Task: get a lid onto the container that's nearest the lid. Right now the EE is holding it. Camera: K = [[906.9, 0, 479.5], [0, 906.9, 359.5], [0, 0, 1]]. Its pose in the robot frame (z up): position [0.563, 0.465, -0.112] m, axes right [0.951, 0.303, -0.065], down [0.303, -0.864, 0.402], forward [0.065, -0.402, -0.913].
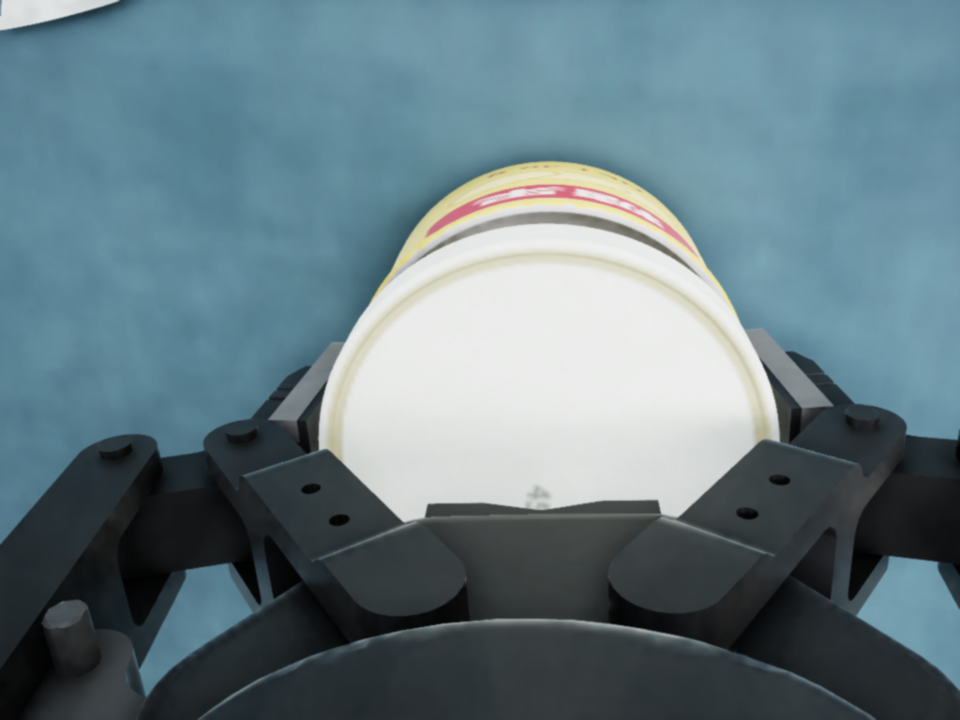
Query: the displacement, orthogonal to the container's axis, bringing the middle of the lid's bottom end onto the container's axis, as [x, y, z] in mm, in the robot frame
[-0.6, 3.2, 0.0]

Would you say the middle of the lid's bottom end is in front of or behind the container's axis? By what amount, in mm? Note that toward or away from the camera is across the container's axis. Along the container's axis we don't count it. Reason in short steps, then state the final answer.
Leading end at [544, 435], container at [547, 398]
Gap along the axis ≈ 8.2 mm
Pushed straight on, it lands at [544, 414]
Its miss has a component of 15.7 px away from the viewer
Scale that way ≈ 4.96 px/mm
Offset = 15.7 / 4.96 = 3.2 mm
Answer: behind, 3.2 mm

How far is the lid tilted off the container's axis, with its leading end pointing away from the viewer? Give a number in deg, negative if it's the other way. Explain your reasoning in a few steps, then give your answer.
If it were straight, the lid would be seen about 28° from end-on
It's seen about 28° from end-on
Its tail end leans 28 - 28 = 0°
Answer: 0

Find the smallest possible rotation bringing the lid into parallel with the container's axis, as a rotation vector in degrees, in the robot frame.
[0, 0, 0]

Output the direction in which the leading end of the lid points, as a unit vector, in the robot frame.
[0.01, 0.00, -1.00]

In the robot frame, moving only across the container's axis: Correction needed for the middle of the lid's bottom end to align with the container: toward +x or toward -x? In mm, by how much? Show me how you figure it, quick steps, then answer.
Move to the right ≈ 0.5 mm, along [0.94, 0.33, 0.00]
Move away from the viewer ≈ -3.2 mm, along [0.33, -0.94, 0.00]
x: 0.5 × 0.94 + -3.2 × 0.33 = -0.6 mm
Answer: -x, 0.6 mm

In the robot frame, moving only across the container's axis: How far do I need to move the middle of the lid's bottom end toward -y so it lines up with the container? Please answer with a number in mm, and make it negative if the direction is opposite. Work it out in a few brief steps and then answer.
Move to the right ≈ 0.5 mm, along [0.94, 0.33, 0.00]
Move away from the viewer ≈ -3.2 mm, along [0.33, -0.94, 0.00]
y: 0.5 × 0.33 + -3.2 × -0.94 = 3.2 mm
Answer: -3.2
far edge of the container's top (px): [548, 564]
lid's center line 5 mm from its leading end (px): [544, 450]
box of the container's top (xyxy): [353, 203, 753, 561]
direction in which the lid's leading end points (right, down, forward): [0.07, -0.40, 0.91]
